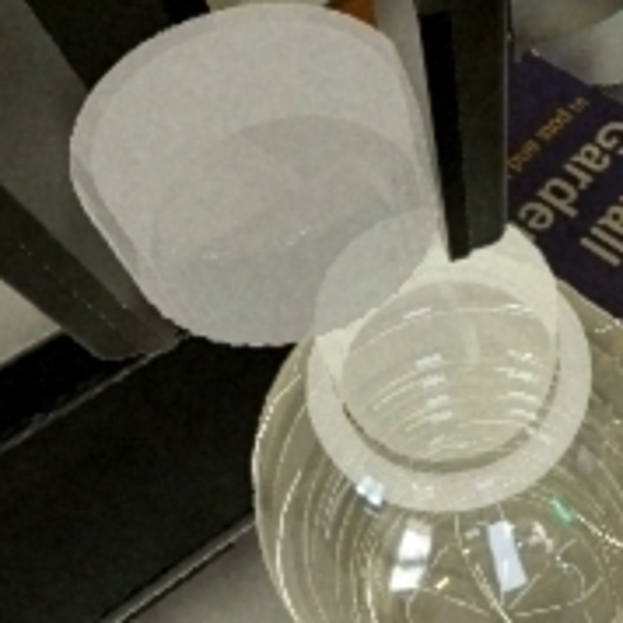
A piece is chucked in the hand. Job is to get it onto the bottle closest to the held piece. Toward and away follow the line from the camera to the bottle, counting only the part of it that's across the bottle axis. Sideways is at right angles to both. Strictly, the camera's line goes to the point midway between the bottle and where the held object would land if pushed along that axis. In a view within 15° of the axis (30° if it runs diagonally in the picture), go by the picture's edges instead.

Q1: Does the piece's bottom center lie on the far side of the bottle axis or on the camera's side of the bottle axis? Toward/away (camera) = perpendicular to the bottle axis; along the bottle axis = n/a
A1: far side
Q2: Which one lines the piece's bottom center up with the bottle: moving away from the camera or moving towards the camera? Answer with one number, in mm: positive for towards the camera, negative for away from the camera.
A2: 10.8
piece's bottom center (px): [287, 212]
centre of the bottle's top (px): [436, 305]
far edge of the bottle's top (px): [401, 211]
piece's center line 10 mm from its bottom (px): [257, 140]
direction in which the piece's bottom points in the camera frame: [0.03, 0.55, 0.83]
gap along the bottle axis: 6.8 mm
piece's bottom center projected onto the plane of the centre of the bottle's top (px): [304, 252]
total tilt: 2°
